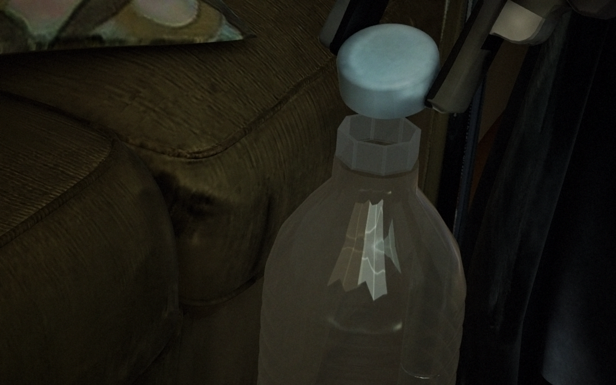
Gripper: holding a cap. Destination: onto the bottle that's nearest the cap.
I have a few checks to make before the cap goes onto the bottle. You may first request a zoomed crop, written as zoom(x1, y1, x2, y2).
zoom(320, 50, 470, 200)
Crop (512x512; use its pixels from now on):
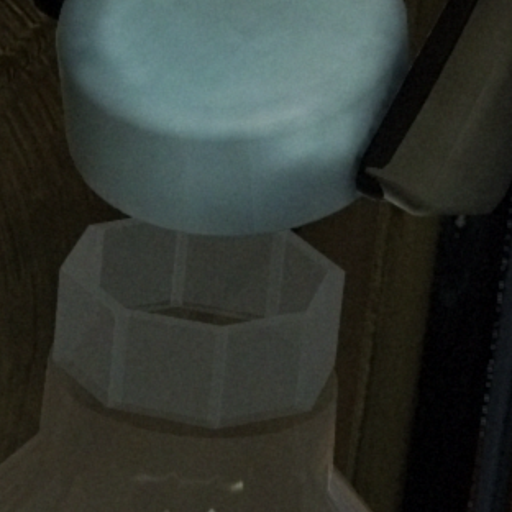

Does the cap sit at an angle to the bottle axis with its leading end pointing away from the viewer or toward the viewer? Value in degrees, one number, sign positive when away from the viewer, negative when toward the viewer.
+17

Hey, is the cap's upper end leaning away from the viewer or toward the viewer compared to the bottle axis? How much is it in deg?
17° toward

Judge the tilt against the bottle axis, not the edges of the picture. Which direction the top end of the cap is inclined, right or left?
It is inclined to the left.

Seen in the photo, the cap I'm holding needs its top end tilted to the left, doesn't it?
No

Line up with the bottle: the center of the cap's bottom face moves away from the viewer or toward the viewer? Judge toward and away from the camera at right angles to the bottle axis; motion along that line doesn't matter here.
toward
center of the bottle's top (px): (203, 268)
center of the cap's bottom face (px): (238, 124)
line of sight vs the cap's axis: 50°
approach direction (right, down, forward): [-0.07, 0.88, 0.47]
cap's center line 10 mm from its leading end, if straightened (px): (250, 18)
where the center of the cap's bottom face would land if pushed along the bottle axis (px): (228, 214)
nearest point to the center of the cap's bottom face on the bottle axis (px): (213, 177)
